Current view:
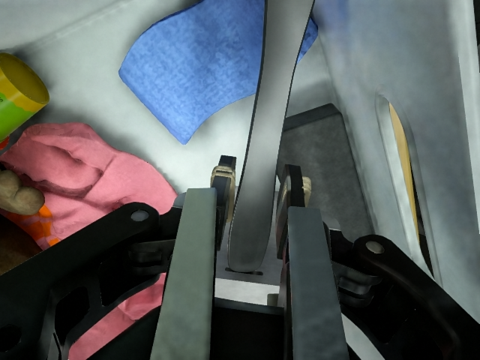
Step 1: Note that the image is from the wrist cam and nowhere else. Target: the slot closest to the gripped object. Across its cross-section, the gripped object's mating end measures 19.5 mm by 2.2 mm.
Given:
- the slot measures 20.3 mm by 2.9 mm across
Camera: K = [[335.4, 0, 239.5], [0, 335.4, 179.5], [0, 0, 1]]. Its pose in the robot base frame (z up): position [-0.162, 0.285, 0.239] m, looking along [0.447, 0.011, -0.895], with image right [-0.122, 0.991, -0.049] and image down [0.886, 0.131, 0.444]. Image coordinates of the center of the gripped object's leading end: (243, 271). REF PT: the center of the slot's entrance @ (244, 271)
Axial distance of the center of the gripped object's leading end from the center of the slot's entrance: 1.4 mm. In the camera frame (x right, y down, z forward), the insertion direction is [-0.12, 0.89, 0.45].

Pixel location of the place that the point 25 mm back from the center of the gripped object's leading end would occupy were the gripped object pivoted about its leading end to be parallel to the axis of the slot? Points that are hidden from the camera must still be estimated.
(249, 232)

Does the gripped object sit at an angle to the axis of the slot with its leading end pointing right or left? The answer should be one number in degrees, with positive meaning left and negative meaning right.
0

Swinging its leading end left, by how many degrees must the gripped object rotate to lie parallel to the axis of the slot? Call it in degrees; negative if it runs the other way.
0

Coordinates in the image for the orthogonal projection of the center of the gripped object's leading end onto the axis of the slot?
(244, 269)

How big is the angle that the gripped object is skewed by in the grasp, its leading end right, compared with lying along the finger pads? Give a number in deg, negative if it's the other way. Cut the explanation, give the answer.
0

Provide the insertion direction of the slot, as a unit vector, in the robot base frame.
[1.00, 0.00, 0.00]

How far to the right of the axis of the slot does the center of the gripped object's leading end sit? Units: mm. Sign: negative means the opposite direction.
0

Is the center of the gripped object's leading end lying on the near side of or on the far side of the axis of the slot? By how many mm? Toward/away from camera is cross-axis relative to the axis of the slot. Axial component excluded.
2 mm to the near side

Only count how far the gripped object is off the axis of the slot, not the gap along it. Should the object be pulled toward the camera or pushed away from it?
pushed

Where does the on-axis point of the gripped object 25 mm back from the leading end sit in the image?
(249, 232)

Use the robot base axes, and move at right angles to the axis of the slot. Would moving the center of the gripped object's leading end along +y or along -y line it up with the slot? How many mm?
1 mm +y

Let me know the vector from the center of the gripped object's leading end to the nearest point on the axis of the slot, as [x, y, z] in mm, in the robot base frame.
[0.0, 0.6, -1.5]

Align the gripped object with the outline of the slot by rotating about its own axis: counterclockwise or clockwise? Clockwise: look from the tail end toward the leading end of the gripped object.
clockwise

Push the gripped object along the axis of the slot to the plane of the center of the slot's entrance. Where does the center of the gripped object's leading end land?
(242, 273)

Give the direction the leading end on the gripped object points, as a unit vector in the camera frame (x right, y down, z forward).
[-0.12, 0.88, 0.46]

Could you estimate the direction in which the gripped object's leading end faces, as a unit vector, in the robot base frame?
[1.00, 0.00, -0.02]

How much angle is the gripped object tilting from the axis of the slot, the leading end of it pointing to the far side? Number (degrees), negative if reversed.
1

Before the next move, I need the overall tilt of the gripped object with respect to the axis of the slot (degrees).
1
